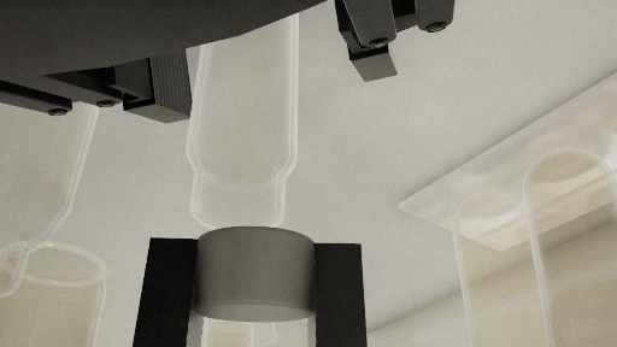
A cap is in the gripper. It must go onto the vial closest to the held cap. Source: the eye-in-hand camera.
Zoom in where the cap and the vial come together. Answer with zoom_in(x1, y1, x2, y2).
zoom_in(150, 137, 360, 347)
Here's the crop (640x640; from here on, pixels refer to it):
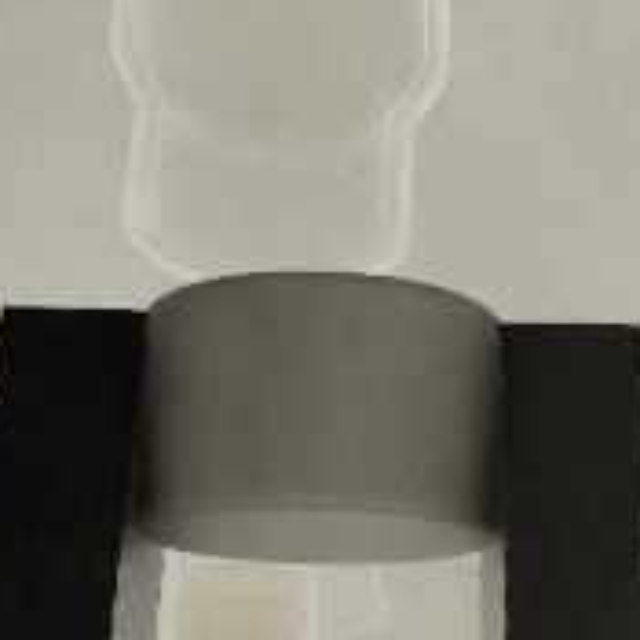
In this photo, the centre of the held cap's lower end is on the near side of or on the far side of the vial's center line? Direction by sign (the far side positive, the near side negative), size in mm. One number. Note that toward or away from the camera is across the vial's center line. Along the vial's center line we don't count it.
+2.2
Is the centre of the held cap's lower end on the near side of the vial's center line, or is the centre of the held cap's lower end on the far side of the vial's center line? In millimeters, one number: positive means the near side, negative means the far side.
-2.2
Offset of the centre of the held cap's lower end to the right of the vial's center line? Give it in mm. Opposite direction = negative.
+3.5
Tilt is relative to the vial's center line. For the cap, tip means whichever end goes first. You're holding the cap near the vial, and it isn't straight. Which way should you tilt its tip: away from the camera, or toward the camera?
away
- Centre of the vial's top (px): (266, 251)
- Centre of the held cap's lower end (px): (324, 320)
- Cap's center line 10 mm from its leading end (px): (316, 499)
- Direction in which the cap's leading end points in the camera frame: [0.01, -0.92, 0.38]
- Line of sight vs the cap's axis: 74°
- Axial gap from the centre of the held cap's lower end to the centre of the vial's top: 3.0 mm
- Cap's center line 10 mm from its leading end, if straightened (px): (316, 488)
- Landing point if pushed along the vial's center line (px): (327, 274)
